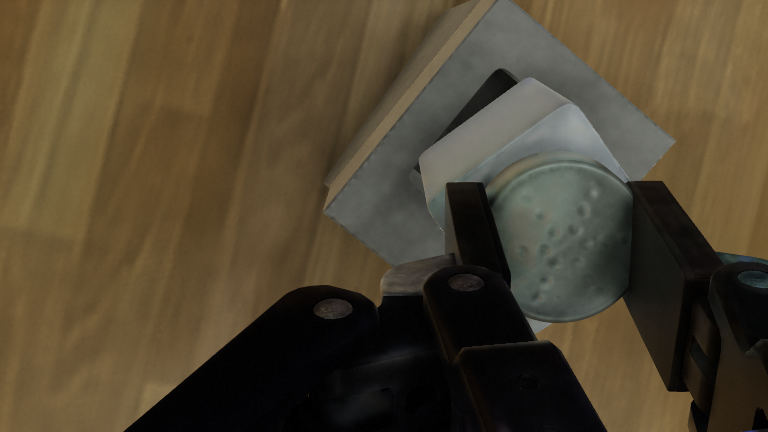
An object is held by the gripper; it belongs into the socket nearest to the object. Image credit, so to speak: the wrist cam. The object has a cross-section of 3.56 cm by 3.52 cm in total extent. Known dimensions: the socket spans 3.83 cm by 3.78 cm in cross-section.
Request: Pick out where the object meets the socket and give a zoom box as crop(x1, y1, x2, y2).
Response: crop(360, 10, 760, 410)
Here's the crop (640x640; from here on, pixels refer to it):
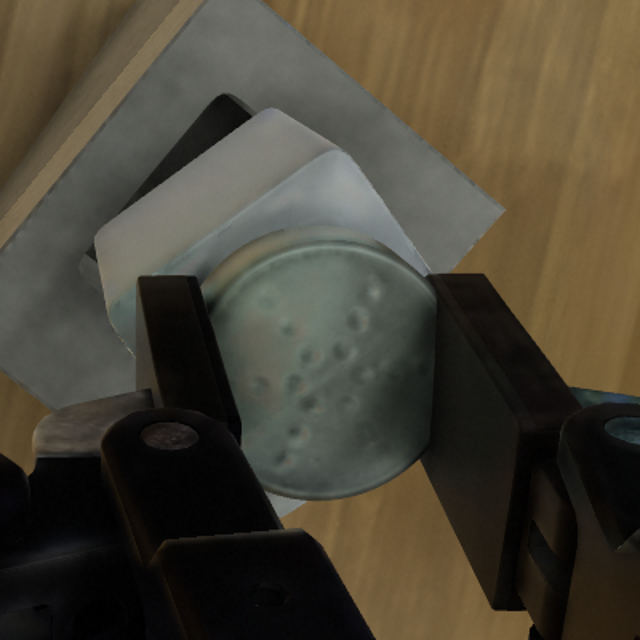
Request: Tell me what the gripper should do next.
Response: Roll the object 14° counterclockwise, as seen from its rear end. Then slide it straight in.
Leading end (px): (245, 260)
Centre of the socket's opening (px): (237, 253)
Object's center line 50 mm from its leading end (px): (301, 341)
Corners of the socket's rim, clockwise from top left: (224, 85), (405, 237), (250, 413), (71, 269)
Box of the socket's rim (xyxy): [71, 85, 405, 413]
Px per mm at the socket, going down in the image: 6.1
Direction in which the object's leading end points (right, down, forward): [0.00, -0.24, 0.97]
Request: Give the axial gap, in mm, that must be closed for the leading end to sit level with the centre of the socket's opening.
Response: Can't tell exactly when looking along the axis: roughly 0 to 14 mm. A side view would settle it.
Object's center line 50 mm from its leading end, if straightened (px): (300, 331)
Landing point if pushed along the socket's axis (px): (238, 251)
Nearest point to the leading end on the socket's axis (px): (244, 261)
